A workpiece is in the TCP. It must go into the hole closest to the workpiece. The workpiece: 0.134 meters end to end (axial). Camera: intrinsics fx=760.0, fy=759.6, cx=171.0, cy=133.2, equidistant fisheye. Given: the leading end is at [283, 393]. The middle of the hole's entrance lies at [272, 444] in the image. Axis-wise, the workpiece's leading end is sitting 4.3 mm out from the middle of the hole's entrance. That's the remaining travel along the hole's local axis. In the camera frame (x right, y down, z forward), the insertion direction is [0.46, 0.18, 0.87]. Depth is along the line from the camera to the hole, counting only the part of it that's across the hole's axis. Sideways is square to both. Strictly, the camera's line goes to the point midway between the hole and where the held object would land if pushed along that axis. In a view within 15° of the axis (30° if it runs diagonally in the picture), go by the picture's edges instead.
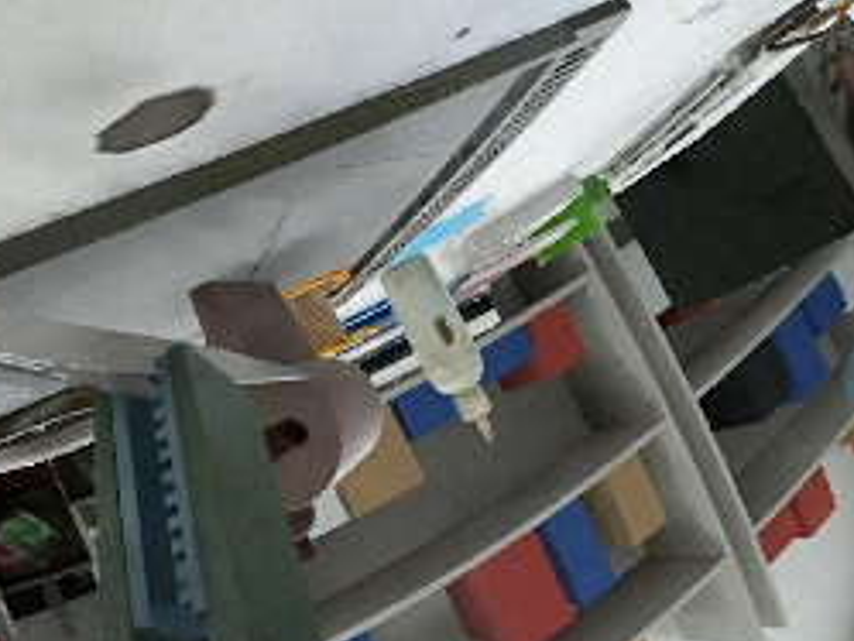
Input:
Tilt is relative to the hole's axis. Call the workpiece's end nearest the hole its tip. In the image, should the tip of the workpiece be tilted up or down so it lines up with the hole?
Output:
up
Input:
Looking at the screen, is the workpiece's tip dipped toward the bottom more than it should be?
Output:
Yes
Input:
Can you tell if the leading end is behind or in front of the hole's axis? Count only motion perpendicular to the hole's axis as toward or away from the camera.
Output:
In front
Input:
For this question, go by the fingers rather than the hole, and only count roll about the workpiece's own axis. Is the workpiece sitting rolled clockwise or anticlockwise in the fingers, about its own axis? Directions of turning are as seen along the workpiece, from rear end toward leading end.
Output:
Anticlockwise
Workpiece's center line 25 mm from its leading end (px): [249, 387]
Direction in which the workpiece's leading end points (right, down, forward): [0.45, 0.36, 0.81]
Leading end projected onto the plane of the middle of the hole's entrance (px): [288, 391]
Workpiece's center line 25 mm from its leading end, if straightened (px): [249, 406]
